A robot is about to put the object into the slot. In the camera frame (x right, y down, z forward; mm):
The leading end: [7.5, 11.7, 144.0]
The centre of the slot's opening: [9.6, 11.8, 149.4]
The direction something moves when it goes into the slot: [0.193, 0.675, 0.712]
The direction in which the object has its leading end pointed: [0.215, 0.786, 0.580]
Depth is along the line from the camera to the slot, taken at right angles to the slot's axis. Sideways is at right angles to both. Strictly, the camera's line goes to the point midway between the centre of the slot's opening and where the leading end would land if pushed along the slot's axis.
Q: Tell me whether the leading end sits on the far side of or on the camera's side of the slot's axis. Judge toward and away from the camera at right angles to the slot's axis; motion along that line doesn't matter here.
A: camera's side
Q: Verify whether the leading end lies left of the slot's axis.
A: yes
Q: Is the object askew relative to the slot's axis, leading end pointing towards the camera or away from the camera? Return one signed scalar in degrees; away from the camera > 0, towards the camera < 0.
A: -10
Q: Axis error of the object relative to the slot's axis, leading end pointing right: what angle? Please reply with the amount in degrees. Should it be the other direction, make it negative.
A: 0
